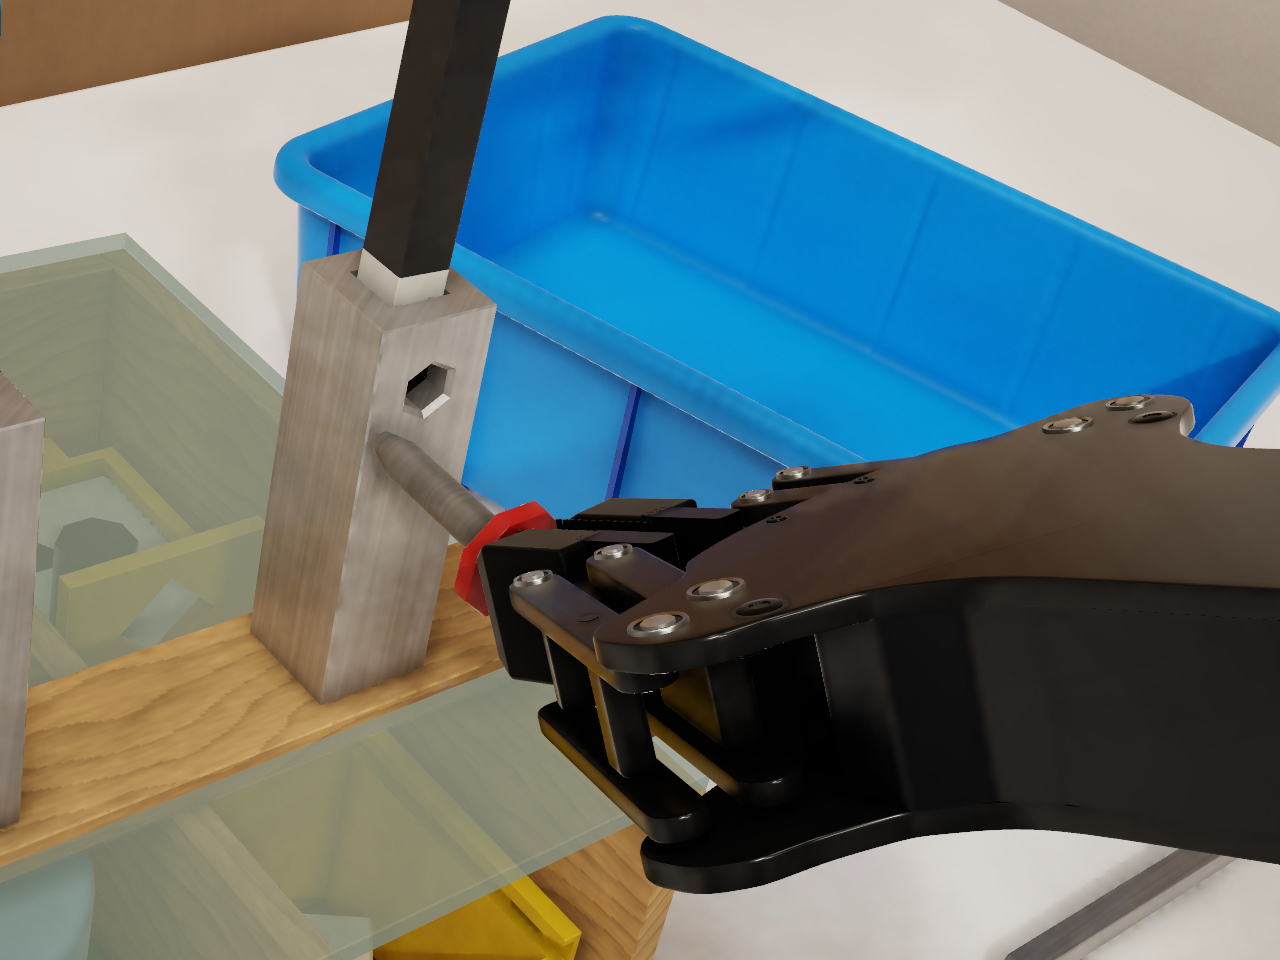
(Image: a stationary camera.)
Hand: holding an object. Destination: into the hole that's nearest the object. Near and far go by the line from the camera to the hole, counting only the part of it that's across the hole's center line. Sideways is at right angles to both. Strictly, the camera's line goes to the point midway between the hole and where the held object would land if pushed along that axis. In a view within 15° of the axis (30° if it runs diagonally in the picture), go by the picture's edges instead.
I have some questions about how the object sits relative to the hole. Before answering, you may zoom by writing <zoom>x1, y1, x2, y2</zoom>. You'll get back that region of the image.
<zoom>240, 320, 540, 620</zoom>
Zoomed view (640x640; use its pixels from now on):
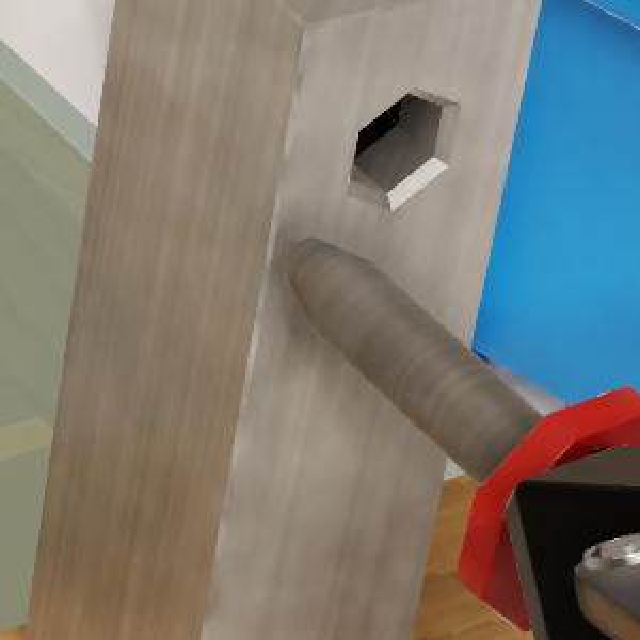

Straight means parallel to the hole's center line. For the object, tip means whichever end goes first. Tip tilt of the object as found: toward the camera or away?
As found, the tip is tilted 3° toward the camera.

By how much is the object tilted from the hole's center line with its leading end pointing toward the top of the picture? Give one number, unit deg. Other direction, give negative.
0

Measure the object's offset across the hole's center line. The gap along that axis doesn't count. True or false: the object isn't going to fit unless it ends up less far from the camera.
False

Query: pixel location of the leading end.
x=300, y=256

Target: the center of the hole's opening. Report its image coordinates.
x=403, y=148

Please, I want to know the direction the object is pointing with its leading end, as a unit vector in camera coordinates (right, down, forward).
[-0.66, -0.56, 0.49]

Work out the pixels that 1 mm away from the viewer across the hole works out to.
9.4

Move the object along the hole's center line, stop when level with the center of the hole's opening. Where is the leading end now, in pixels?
x=288, y=245
